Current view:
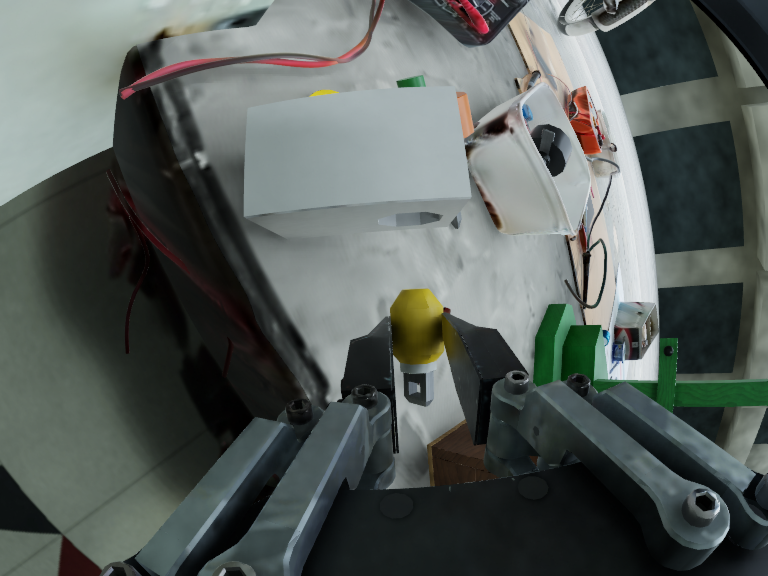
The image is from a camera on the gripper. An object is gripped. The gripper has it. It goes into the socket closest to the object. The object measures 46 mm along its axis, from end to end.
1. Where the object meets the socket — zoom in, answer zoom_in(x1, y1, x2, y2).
zoom_in(280, 170, 600, 490)
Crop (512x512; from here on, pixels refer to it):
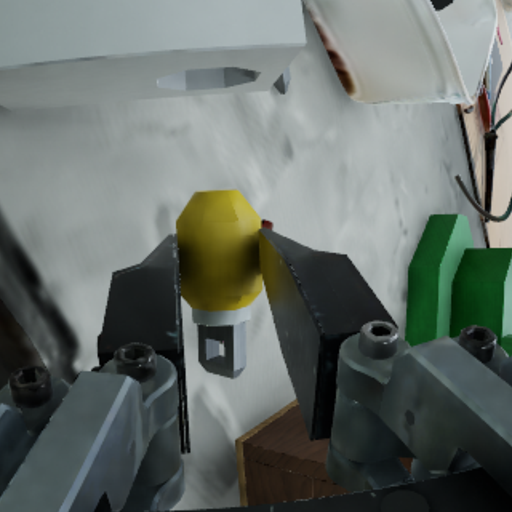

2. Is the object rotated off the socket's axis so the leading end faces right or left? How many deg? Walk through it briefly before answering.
Leading end at (216, 190)
30 mm back along its center line: (220, 312)
If it were straight, that would be at (224, 312)
The difference has a component of 3.5 px left
At about 4.08 px/mm, that's 3.5 / 4.08 = 0.9 mm
Its back end leans asin(0.9 / 30) = 2° that way, so its leading end points right
=> 2 deg right
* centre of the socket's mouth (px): (208, 79)
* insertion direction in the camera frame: [-0.07, -1.00, 0.01]
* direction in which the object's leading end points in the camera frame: [-0.04, -1.00, -0.01]
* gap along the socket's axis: 27.4 mm
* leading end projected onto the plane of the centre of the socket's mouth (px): (207, 77)
